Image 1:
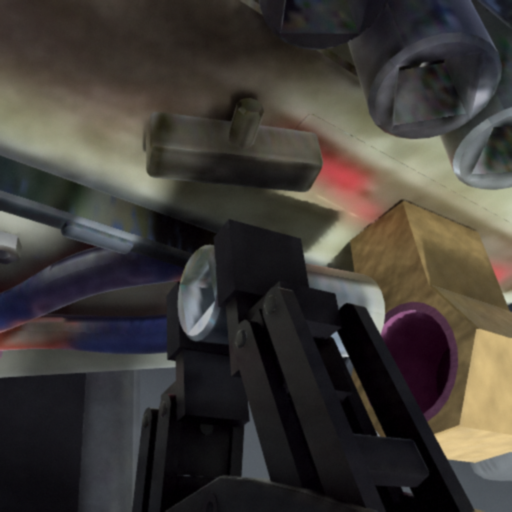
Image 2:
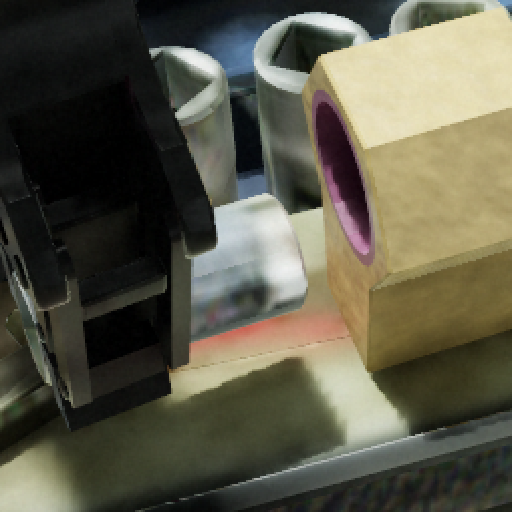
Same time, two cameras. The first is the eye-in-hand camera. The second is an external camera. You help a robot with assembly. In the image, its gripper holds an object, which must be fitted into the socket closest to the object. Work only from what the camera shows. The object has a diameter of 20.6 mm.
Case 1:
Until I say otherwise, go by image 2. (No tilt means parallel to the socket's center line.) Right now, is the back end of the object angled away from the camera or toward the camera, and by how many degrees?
Toward the camera, 5.4 degrees
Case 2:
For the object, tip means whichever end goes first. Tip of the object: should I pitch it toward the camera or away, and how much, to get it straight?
Toward, 5.4°
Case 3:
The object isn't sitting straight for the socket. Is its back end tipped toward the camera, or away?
Toward
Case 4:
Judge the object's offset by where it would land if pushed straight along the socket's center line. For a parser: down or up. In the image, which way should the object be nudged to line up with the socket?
up
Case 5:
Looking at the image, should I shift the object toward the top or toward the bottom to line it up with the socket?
Shift it toward the top of the image.
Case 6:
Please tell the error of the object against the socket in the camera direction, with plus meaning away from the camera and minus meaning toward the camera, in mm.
+7.7 mm
